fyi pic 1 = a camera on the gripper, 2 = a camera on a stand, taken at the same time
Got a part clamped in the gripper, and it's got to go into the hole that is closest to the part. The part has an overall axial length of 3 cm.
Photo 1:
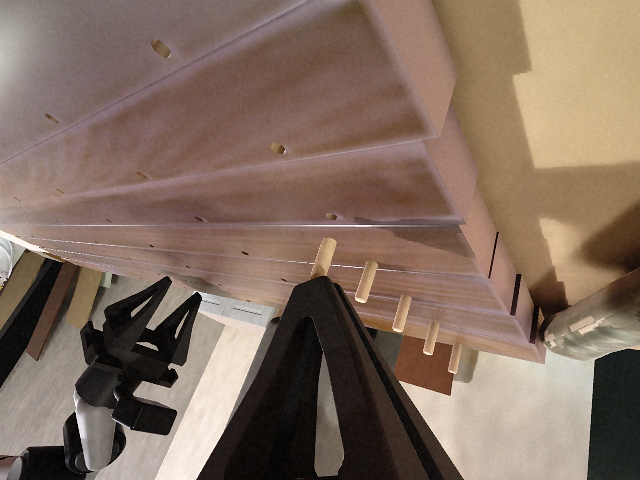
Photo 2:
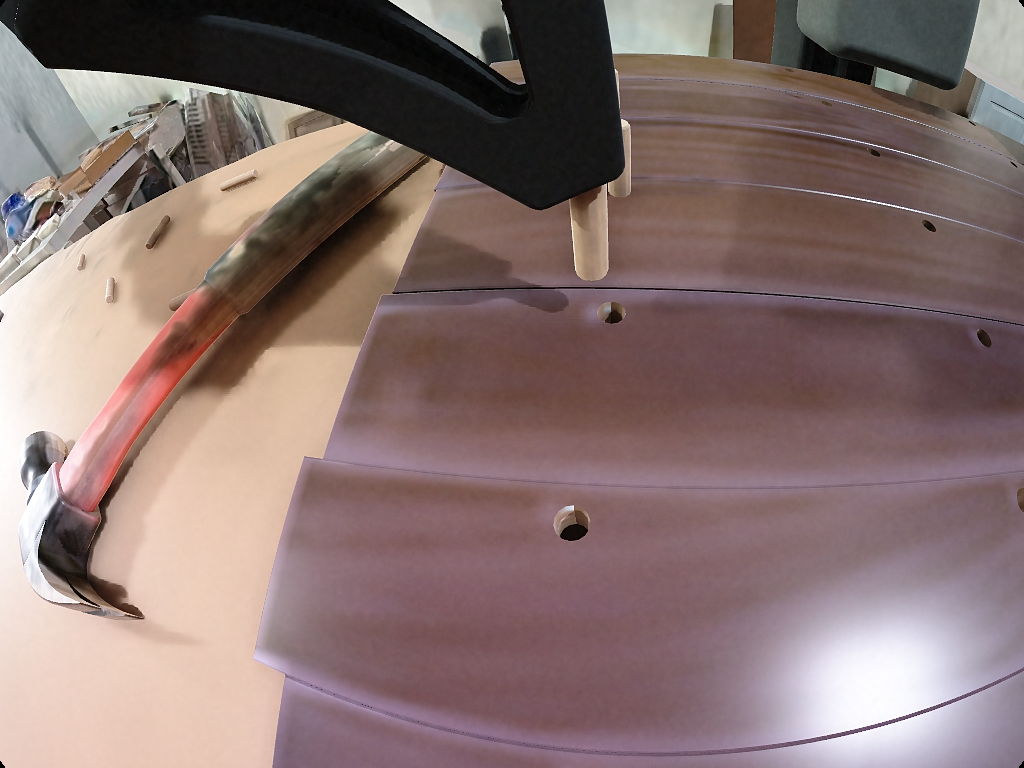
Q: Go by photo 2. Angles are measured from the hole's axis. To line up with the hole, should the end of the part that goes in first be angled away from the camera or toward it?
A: away
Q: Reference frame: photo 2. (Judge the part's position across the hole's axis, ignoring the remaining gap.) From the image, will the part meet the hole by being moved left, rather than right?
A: No
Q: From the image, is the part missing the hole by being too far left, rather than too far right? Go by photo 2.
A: Yes
